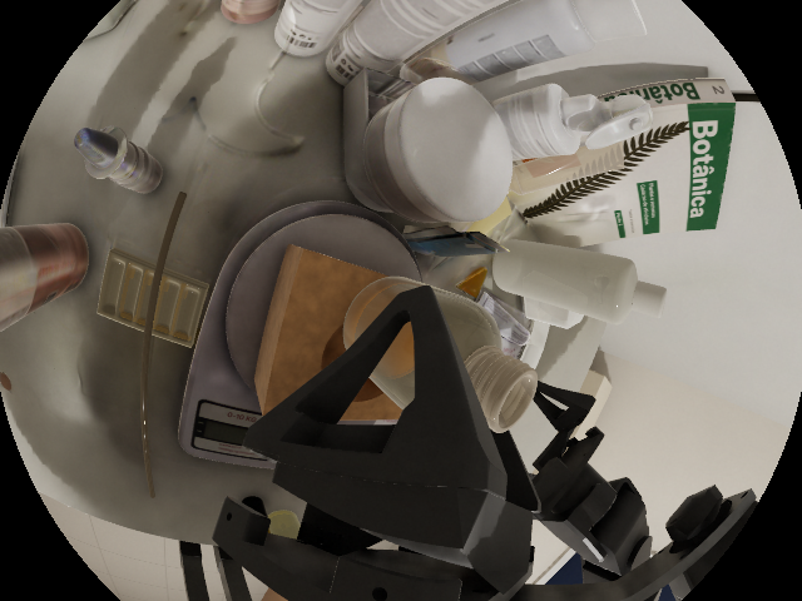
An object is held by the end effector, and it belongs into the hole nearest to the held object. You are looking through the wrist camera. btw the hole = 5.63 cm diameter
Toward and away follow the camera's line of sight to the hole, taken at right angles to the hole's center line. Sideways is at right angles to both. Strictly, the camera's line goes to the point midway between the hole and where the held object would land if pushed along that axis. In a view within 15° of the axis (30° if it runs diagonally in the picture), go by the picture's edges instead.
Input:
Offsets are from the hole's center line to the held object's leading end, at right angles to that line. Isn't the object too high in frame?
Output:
Yes
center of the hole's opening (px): (368, 359)
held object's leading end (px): (387, 324)
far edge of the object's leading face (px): (414, 347)
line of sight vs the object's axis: 37°
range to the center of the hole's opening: 16.1 cm
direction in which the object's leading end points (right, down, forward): [-0.55, -0.25, 0.80]
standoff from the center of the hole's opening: 3 mm
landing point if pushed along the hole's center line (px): (384, 322)
